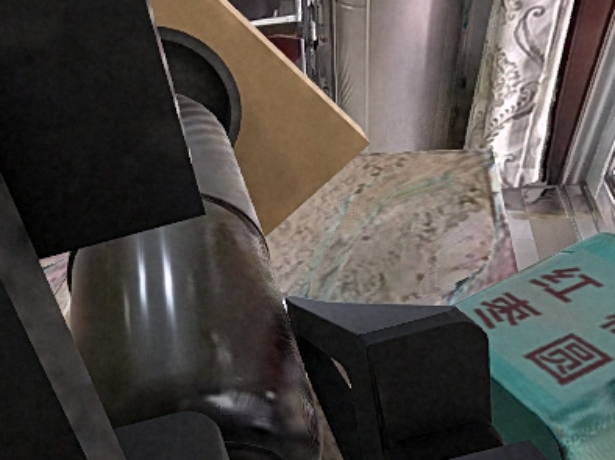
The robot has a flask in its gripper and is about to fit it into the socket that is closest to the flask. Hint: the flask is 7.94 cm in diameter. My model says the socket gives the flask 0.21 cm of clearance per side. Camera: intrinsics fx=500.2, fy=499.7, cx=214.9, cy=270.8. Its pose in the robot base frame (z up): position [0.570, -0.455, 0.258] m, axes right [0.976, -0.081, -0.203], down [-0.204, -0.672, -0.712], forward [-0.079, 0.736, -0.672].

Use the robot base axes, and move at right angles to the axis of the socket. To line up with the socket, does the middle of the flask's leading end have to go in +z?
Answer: yes
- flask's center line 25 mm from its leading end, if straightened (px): (157, 193)

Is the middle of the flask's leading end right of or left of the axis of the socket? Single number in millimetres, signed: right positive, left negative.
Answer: +1.3

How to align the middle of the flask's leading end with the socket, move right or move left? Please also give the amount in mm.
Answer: 1.3 mm left
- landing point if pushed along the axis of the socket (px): (157, 139)
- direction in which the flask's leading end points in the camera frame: [-0.15, -0.62, 0.77]

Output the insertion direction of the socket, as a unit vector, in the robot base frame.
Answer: [0.00, 1.00, 0.00]
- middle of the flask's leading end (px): (157, 166)

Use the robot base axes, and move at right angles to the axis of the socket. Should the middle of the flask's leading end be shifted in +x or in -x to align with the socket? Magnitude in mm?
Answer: 2.4 mm +x

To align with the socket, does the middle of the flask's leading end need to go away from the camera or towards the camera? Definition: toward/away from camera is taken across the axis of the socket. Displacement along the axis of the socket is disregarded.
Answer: towards
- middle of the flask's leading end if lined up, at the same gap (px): (155, 144)
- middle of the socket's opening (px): (155, 118)

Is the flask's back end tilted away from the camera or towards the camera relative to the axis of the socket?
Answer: towards

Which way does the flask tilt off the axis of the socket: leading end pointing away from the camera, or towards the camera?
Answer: away

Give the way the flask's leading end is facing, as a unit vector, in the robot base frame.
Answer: [-0.08, 1.00, -0.05]

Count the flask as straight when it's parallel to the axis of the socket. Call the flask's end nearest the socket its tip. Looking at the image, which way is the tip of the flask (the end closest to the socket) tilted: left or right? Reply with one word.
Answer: left

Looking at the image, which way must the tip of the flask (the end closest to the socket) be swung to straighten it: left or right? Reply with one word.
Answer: right
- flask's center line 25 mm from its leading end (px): (160, 190)
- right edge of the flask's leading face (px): (232, 167)
